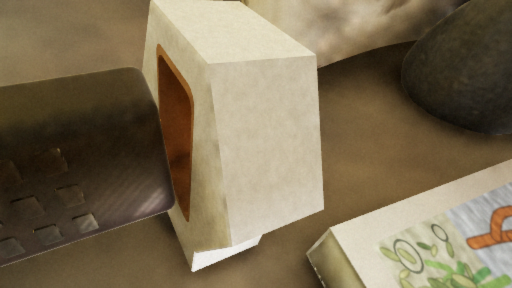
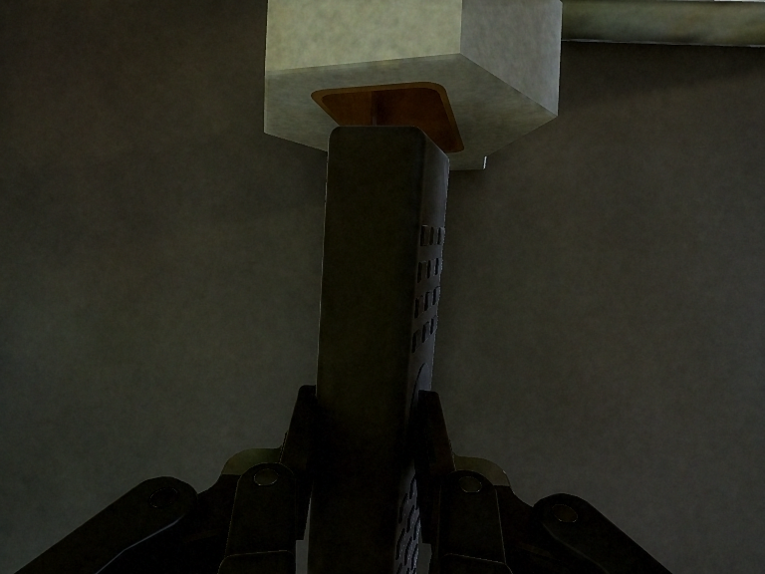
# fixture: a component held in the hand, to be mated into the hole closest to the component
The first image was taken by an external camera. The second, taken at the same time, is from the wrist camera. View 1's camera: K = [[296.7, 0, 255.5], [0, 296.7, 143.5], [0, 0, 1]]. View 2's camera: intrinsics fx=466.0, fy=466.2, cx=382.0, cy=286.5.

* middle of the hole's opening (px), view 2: [398, 126]
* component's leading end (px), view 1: [161, 140]
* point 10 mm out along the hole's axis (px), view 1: [143, 145]
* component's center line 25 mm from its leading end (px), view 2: [390, 224]
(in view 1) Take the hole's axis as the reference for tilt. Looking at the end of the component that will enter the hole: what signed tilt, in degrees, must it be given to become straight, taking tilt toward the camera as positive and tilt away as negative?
-7°
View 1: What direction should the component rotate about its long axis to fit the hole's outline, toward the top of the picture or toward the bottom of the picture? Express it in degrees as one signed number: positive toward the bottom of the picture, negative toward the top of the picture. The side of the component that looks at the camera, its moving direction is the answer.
+1
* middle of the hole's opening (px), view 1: [173, 139]
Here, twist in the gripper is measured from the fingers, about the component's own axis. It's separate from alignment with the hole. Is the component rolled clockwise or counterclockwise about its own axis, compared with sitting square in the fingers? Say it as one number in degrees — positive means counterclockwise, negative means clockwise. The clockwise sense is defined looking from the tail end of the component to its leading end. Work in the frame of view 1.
+19
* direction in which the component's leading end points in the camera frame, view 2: [0.07, -0.99, -0.13]
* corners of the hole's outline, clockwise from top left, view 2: [315, 95], [436, 86], [459, 150], [372, 153]
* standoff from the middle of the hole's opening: 4.1 mm
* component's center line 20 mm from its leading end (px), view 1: [96, 157]
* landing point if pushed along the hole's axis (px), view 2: [397, 126]
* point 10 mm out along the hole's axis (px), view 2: [396, 160]
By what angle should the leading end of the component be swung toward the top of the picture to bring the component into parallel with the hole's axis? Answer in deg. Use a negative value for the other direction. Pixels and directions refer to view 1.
-3
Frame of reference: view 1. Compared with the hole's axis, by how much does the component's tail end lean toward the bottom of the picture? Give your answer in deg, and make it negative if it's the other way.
+3
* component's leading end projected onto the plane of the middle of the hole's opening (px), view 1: [173, 138]
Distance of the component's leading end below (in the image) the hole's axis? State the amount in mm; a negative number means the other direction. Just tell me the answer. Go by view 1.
-0.4
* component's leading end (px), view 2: [396, 139]
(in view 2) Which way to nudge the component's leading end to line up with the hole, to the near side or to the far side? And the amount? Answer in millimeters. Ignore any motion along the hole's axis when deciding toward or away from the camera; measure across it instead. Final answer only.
0.3 mm to the far side
